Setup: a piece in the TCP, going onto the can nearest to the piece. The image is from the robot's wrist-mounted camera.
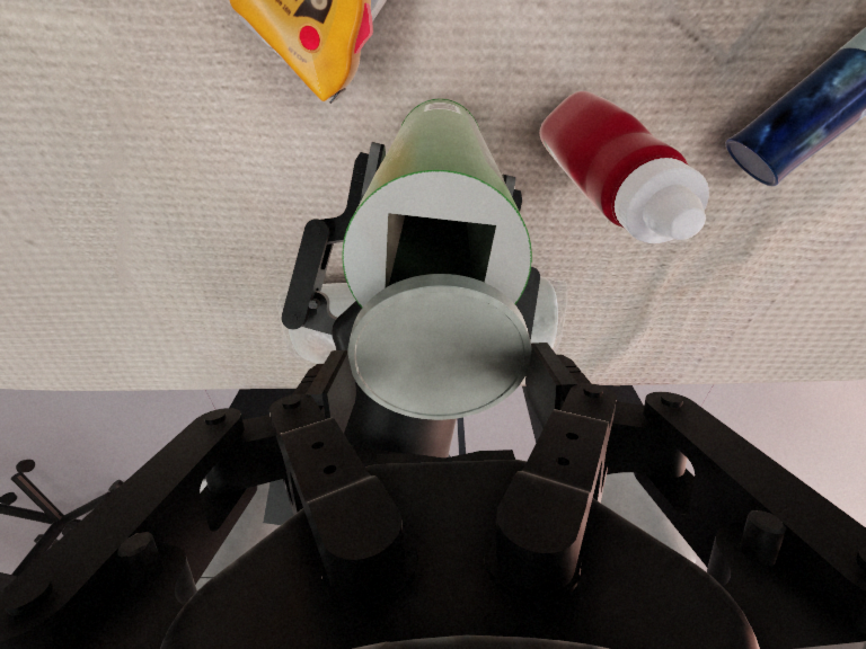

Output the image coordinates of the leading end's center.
[439, 348]

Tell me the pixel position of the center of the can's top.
[436, 268]

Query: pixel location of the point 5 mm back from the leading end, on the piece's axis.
[439, 357]

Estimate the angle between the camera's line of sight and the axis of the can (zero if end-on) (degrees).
28 deg

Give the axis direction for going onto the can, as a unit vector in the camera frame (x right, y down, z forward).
[0.01, -0.58, 0.81]

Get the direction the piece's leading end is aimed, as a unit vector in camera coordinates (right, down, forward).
[0.00, -0.63, 0.78]

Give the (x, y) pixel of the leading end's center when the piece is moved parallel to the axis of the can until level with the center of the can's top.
[439, 344]

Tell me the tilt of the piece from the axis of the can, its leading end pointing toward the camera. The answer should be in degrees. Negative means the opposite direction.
3

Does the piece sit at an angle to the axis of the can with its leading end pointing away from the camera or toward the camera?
Toward

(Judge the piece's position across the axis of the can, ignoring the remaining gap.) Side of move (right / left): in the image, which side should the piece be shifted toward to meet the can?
Left

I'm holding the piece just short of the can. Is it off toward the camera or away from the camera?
It's off away from the camera.

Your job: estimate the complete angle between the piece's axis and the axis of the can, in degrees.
3 deg
